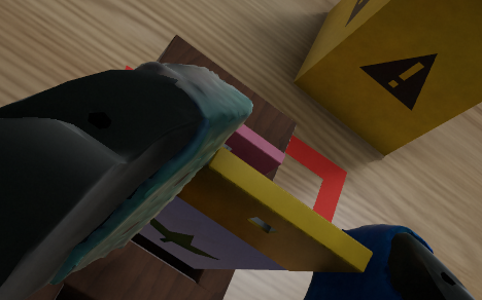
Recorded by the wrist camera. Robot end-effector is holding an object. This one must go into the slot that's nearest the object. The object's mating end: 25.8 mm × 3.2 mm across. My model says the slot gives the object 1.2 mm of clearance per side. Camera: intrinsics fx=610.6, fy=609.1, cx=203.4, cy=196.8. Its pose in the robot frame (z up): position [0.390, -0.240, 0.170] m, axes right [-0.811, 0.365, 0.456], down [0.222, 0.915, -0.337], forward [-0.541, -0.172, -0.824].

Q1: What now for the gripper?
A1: Swing the object's rear end 8 degrees to the right and 15 degrees toward the top of the picture, pivoting on its leading end. Then push it straight in.

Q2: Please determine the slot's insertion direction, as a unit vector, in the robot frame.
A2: [0.00, 0.00, -1.00]

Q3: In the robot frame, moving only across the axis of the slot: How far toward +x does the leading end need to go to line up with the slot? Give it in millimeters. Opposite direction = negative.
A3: -0.4

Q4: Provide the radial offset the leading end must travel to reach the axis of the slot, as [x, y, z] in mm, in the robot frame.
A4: [-0.4, 0.9, 0.0]

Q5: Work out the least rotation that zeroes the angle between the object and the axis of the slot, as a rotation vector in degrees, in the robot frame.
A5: [11, -13, 0]

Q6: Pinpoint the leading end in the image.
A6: x=155, y=236

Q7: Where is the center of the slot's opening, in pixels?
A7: x=154, y=241

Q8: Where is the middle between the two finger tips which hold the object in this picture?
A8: x=288, y=155

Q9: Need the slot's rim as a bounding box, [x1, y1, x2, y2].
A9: [99, 200, 206, 282]

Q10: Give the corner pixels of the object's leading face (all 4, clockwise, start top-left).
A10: x=114, y=202, x=200, y=258, x=194, y=269, x=107, y=213

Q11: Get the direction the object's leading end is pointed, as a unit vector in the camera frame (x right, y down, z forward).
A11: [-0.31, 0.10, 0.94]

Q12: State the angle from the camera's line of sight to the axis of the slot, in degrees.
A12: 28 degrees

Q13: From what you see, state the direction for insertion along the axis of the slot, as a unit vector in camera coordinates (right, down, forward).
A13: [-0.46, 0.34, 0.82]

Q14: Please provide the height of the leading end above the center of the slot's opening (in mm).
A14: 1.8 mm

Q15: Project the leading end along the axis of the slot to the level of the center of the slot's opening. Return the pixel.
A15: x=152, y=238

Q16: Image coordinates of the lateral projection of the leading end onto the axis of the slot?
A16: x=157, y=239
